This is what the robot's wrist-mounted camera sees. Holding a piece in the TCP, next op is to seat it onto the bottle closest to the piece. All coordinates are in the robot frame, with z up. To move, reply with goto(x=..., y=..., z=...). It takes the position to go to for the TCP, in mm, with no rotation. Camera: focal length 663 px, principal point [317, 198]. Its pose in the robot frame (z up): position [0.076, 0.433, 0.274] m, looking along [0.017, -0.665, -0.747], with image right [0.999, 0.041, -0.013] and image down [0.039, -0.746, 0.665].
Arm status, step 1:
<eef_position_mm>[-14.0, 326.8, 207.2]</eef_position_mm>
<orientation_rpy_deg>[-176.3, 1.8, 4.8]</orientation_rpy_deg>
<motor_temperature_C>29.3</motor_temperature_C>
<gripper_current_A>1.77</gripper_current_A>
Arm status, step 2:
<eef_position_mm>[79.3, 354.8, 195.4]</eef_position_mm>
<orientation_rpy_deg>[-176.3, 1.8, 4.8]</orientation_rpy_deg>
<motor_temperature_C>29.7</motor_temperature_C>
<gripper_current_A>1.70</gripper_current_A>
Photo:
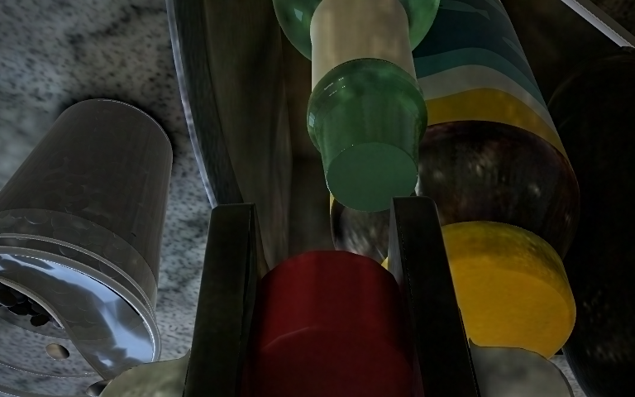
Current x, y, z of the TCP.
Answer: [79.3, 354.8, 195.4]

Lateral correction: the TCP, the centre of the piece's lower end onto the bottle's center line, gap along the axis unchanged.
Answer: goto(x=87.7, y=353.0, z=195.4)

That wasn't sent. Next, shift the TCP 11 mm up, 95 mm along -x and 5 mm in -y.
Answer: goto(x=-15.7, y=349.8, z=206.4)
